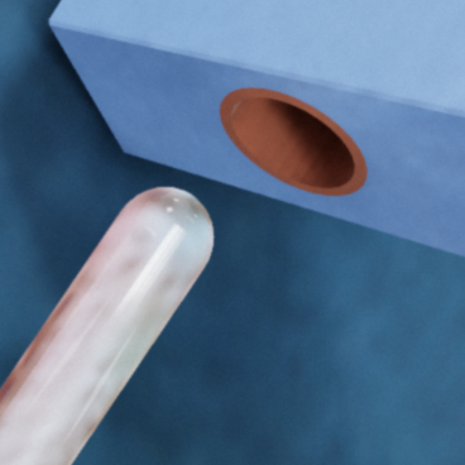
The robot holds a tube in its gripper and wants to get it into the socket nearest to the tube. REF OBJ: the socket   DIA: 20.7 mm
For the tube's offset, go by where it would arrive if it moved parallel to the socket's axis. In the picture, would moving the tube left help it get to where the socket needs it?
No
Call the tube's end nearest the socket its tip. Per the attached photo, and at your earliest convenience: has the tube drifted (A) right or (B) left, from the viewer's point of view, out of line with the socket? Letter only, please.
B
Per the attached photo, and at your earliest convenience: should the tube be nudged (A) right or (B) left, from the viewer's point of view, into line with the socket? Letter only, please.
A
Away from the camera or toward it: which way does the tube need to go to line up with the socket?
away
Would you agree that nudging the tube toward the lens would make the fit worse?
Yes
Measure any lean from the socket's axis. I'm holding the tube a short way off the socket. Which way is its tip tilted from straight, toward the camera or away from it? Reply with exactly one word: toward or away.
away
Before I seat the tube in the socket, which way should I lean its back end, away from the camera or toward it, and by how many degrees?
Away from the camera, by 5 degrees.
